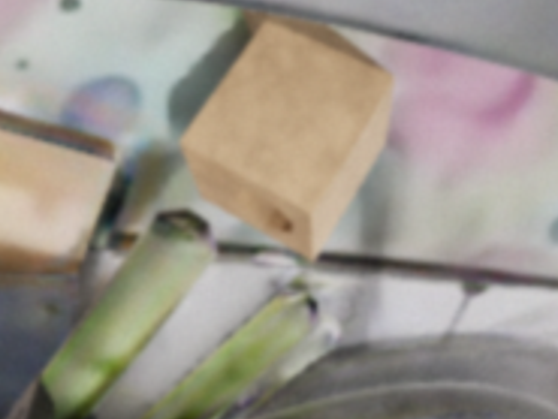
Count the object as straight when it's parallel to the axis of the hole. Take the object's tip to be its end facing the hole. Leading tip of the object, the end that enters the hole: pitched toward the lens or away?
Toward the lens
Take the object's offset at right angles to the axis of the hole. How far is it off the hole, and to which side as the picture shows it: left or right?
11.0 mm to the left
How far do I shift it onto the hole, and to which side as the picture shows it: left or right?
11.0 mm to the right
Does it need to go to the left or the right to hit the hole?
right
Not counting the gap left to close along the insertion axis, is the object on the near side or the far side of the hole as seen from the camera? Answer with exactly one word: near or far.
near
